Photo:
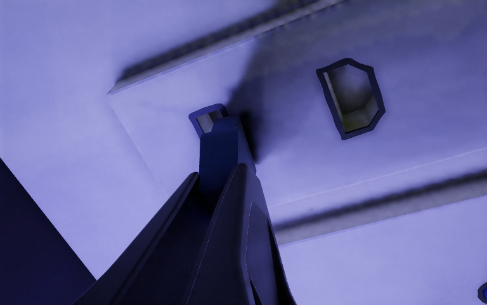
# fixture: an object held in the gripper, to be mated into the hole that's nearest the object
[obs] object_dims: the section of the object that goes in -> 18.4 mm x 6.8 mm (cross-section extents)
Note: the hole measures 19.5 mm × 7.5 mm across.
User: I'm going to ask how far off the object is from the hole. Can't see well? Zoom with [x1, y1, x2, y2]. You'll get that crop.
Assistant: [180, 50, 340, 210]
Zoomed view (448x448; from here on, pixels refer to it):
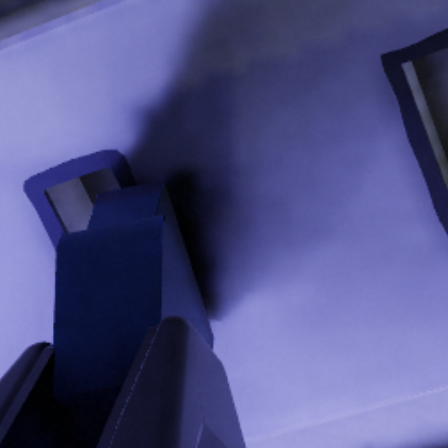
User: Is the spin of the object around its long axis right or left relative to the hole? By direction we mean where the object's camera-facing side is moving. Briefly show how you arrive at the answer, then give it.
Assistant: Across its leading end, its midline runs from [124, 274] to [190, 262]
Matched to the hole, that would run from [126, 278] to [188, 258]
So it's rolled about 8° right
Final answer: Right
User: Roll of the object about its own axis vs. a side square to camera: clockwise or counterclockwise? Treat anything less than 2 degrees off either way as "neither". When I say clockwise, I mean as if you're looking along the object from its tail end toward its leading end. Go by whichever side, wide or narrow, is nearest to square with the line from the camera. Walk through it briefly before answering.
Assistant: Across its leading end, its midline runs from [124, 274] to [190, 262]
Square to the camera, that would run from [123, 261] to [191, 275]
So it's rolled about 27° counterclockwise
Final answer: Counterclockwise
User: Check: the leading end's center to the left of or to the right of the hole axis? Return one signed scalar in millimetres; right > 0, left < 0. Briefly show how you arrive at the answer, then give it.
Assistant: Leading end at [157, 268], hole at [117, 260]
Gap along the axis ≈ 2.2 mm
Pushed straight in, it lands at [160, 257]
Its miss has a component of 40.4 px right
Scale that way ≈ 10.1 px/mm
Offset = 40.4 / 10.1 = 4.0 mm
Final answer: +4.0
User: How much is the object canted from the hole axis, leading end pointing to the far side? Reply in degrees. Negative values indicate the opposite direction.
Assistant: -1
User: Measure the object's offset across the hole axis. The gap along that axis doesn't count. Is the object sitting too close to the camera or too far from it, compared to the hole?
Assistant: Too close
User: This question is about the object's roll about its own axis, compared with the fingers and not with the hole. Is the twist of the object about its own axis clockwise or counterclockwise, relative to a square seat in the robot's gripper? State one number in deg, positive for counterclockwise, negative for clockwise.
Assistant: -1
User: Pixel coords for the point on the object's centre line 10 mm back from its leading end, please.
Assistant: [144, 326]
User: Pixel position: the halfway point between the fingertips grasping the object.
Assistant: [120, 351]
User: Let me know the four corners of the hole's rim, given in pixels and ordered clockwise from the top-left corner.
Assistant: [40, 189], [110, 164], [190, 327], [123, 347]
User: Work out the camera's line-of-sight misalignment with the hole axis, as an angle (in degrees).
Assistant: 32 degrees
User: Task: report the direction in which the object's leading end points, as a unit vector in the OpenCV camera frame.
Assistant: [0.10, -0.54, 0.84]
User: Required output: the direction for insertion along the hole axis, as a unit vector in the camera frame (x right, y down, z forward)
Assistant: [0.11, -0.52, 0.85]
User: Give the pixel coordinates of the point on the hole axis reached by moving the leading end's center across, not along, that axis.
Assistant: [114, 271]
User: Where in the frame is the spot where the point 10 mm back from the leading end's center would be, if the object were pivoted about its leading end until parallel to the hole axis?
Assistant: [143, 324]
